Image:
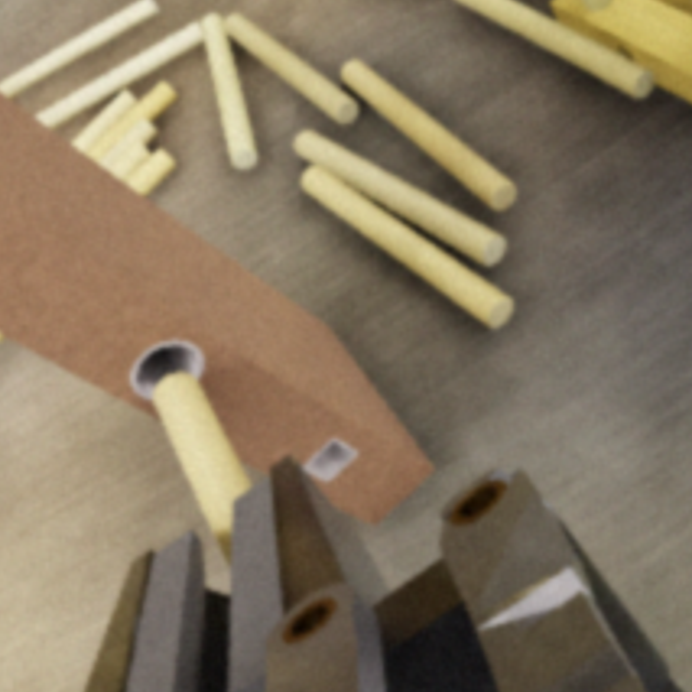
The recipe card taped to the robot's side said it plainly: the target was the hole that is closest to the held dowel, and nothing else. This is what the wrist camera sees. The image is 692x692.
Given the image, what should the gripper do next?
Move the held dowel 2 mm nearer to the camera. Then guide it straight in.

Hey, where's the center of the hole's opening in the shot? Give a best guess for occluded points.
[167, 371]

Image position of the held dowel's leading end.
[175, 389]

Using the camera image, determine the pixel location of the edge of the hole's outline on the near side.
[156, 349]

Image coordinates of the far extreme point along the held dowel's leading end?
[183, 404]

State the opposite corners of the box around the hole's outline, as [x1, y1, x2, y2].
[136, 345, 198, 396]

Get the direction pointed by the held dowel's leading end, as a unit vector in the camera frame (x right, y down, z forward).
[-0.35, -0.43, 0.83]

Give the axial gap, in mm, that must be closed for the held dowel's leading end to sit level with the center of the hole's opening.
3 mm

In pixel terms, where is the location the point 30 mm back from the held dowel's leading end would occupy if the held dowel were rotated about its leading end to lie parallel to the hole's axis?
[232, 498]

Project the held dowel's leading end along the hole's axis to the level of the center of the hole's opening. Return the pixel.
[169, 378]
